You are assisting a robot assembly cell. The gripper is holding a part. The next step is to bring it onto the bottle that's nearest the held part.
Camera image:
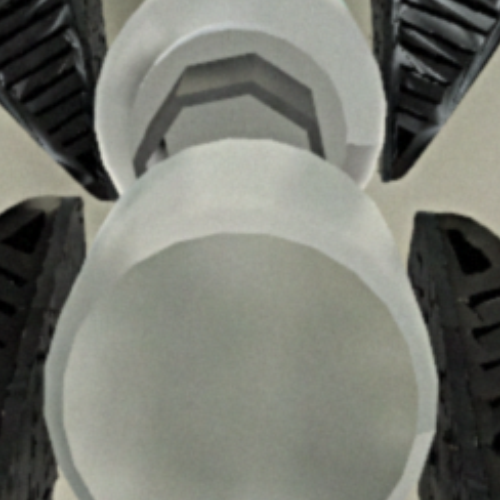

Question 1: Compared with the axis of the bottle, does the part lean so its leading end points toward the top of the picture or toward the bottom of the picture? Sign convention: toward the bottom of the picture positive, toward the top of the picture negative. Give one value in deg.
0.1

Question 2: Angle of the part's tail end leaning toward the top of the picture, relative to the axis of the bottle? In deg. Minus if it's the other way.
0.1
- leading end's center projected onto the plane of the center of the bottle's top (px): (248, 207)

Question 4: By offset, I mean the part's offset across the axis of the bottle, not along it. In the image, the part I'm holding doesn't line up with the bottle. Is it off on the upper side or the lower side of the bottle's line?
lower

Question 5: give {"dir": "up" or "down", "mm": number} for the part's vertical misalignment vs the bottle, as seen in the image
{"dir": "down", "mm": 3.0}

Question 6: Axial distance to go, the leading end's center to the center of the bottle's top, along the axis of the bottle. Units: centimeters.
Can't tell exactly when looking along the axis: probably 2.10 to 3.80 cm. A side view would settle it.
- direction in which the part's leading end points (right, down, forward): [0.03, -0.14, 0.99]
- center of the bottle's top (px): (232, 179)
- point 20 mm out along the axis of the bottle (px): (228, 224)
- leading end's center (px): (244, 294)
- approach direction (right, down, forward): [0.03, -0.15, 0.99]
